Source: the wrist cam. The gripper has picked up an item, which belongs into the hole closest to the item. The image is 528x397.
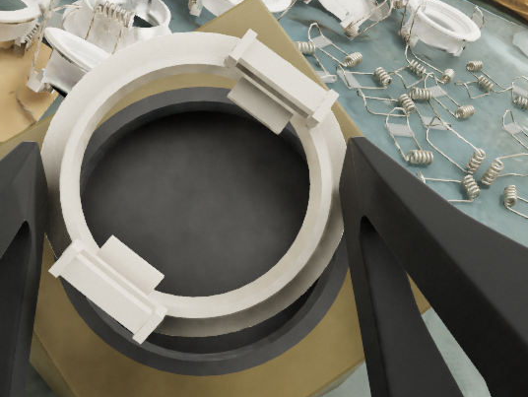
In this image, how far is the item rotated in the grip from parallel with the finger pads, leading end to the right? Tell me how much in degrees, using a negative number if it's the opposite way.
0
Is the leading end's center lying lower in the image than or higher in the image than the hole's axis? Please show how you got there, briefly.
Leading end at (194,184), hole at (202,230)
Gap along the axis ≈ 22.6 mm
Pushed straight in, it lands at (195,194)
Its miss has a component of 35.7 px toward the top of the picture
Scale that way ≈ 4.21 px/mm
Offset = 35.7 / 4.21 = 8.5 mm
=> higher
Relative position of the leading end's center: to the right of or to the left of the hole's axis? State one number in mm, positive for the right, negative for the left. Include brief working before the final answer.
Leading end at (194,184), hole at (202,230)
Gap along the axis ≈ 22.6 mm
Pushed straight in, it lands at (195,194)
Its miss has a component of 7.3 px to the left
Scale that way ≈ 4.37 px/mm
Offset = 7.3 / 4.37 = 1.7 mm
=> -1.7
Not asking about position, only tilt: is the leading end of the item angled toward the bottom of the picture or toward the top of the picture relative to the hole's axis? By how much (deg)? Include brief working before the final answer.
Leading end at (194,184)
20 mm back along its center line: (196,186)
If it were straight, that would be at (193,172)
The difference has a component of 14.0 px toward the bottom of the picture
At about 5.94 px/mm, that's 14.0 / 5.94 = 2.4 mm
Its rear end leans asin(2.4 / 20) = 7° that way, so its leading end points toward the top of the picture
=> 7 degrees up
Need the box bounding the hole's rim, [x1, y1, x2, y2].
[67, 101, 337, 360]
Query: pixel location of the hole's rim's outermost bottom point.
(203,361)
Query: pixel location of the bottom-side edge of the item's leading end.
(194,335)
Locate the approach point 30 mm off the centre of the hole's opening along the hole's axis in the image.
(203,226)
